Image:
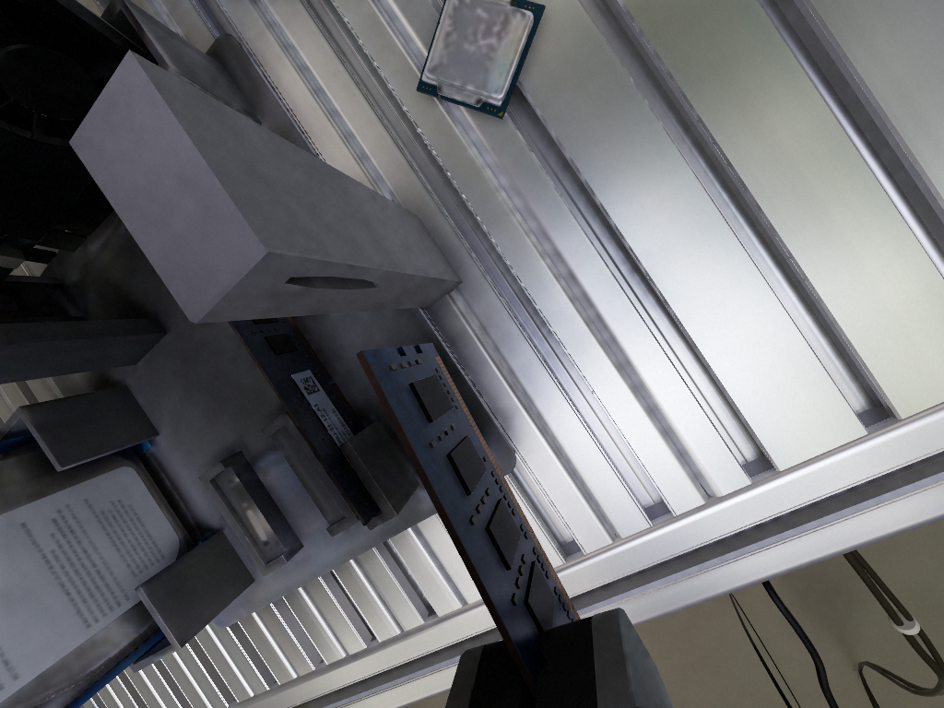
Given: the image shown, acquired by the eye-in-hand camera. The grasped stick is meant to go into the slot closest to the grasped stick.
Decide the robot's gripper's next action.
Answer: Swing the grasped stick's tail end 6° right and 3° farther from the camera, pivoting on its leading end. Shift the grasped stick 2.6 mm left. Then slide it straight in.
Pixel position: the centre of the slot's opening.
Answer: (342, 283)
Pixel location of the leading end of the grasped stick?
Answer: (401, 347)
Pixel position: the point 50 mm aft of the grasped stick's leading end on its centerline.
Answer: (518, 568)
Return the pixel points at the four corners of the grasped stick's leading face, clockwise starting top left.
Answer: (355, 354), (361, 350), (432, 342), (428, 345)
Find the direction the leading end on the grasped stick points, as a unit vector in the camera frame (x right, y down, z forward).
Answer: [-0.48, -0.88, 0.07]
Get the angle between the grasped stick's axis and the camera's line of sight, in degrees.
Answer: 79°
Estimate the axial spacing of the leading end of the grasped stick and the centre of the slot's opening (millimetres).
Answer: 17.7 mm
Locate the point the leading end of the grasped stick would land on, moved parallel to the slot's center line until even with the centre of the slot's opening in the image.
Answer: (353, 276)
